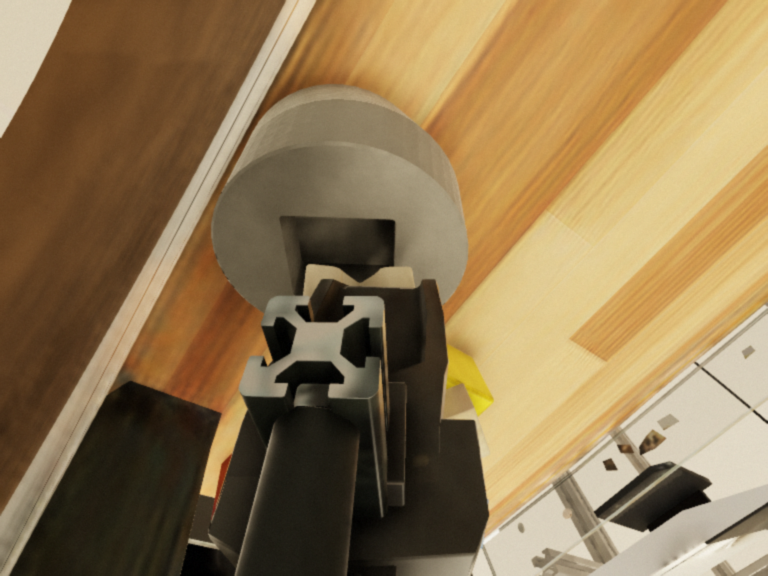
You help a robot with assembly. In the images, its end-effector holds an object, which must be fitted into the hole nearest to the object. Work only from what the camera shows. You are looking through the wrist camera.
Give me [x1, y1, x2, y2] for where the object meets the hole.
[210, 130, 500, 420]
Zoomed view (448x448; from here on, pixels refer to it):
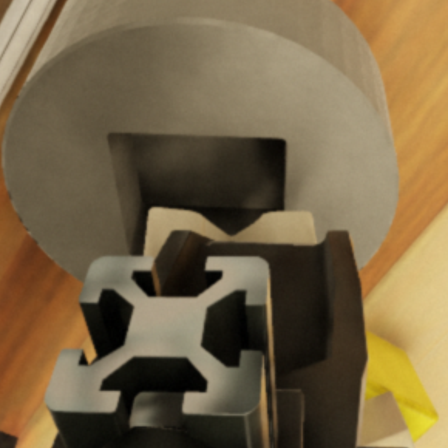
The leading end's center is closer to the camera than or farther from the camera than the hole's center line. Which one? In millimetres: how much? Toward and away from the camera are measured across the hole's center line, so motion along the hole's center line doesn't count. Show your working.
Leading end at (229, 266), hole at (202, 203)
Gap along the axis ≈ 11.5 mm
Pushed straight in, it lands at (233, 218)
Its miss has a component of 11.3 px farther from the camera
Scale that way ≈ 4.26 px/mm
Offset = 11.3 / 4.26 = 2.7 mm
Answer: 2.7 mm farther
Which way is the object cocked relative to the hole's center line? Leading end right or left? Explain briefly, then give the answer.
Leading end at (229, 266)
10 mm back along its center line: (230, 313)
If it were straight, that would be at (224, 315)
The difference has a component of 5.3 px right
At about 6.63 px/mm, that's 5.3 / 6.63 = 0.8 mm
Its rear end leans asin(0.8 / 10) = 5° that way, so its leading end points left
Answer: left
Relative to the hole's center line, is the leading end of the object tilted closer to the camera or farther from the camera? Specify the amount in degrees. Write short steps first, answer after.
If it were straight, the object would be seen about 48° from end-on
It's seen about 44° from end-on
Its rear end leans 48 - 44 = 4° closer to the camera, so its leading end points farther from the camera
Answer: 4° farther
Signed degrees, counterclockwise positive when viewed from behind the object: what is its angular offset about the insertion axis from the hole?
-3
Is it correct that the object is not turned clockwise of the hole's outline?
No
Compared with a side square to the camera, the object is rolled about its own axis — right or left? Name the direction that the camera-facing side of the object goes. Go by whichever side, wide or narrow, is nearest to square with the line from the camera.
right
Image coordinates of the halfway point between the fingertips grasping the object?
(265, 329)
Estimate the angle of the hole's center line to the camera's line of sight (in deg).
42
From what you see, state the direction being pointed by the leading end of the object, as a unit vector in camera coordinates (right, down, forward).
[-0.06, -0.67, 0.74]
